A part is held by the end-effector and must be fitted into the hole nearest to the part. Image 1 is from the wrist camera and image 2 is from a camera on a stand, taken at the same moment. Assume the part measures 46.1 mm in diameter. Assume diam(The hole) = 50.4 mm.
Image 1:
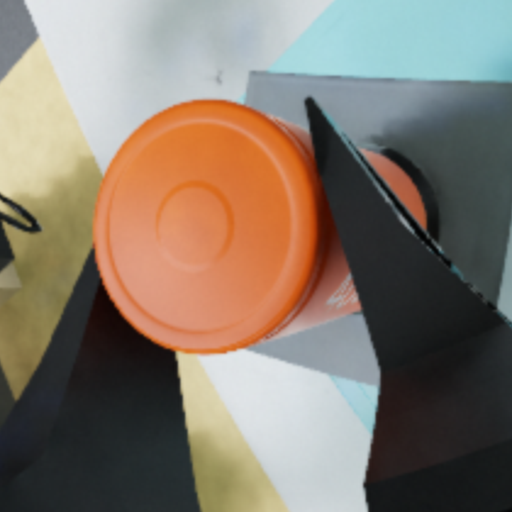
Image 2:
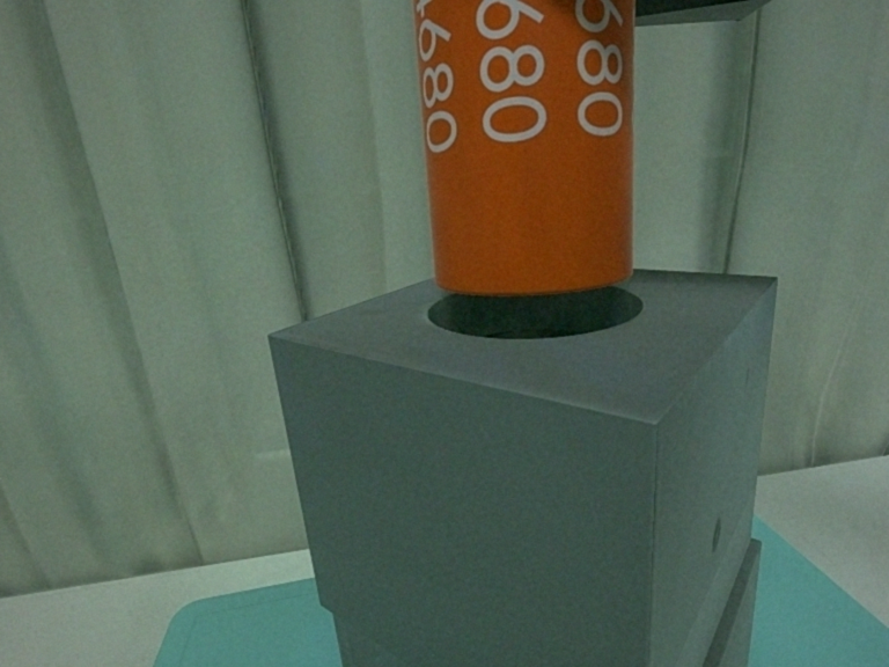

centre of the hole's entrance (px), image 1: (354, 229)
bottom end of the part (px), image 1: (346, 229)
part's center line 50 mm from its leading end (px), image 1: (268, 229)
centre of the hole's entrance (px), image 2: (531, 304)
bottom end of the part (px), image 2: (531, 278)
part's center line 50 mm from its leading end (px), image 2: (522, 50)
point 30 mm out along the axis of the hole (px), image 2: (526, 176)
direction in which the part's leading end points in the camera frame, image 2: [0.08, 0.97, 0.24]
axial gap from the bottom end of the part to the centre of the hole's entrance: 6 mm
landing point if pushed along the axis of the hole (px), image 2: (532, 304)
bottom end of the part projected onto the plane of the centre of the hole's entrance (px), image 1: (354, 229)
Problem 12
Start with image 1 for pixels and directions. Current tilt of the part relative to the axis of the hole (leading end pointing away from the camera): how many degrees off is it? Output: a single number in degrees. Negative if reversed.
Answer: 4
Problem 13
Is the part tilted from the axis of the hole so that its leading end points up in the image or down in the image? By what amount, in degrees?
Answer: down, 1°
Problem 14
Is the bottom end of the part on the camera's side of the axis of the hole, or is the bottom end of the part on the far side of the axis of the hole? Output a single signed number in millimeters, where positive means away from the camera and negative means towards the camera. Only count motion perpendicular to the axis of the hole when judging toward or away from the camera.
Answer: 0
